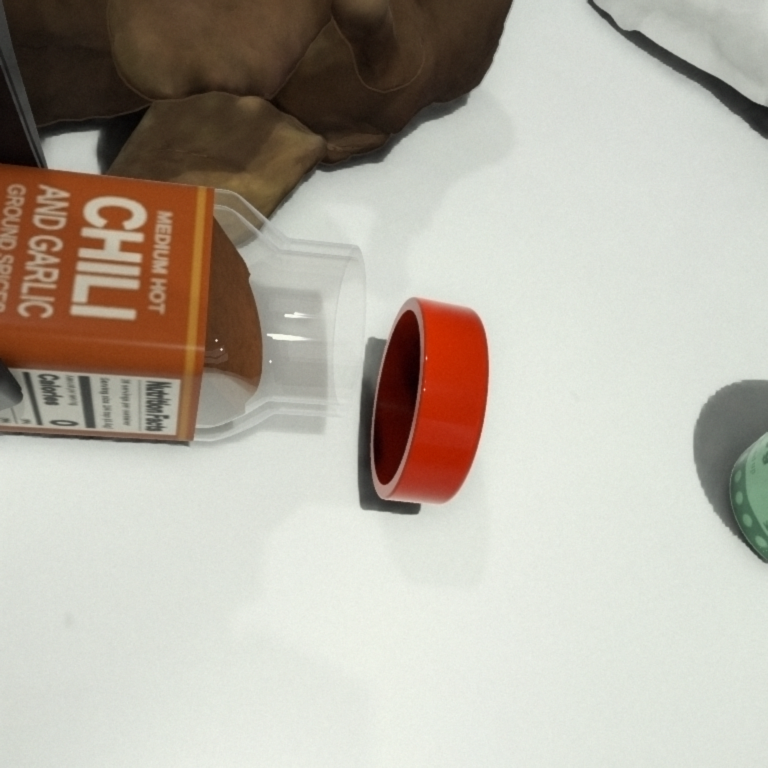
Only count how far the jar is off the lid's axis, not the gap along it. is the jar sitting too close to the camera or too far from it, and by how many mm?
too far from the camera, 5.6 mm
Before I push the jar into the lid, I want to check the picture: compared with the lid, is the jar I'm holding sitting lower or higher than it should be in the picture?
higher
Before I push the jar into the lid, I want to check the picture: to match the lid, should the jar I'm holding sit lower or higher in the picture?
lower
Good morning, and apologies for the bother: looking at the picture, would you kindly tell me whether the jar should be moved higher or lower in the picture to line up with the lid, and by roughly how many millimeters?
Lower, by 12.4 mm
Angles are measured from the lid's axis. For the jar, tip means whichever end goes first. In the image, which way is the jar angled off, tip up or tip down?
Tip up
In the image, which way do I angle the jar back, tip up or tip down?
Tip down
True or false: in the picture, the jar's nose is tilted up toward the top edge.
True
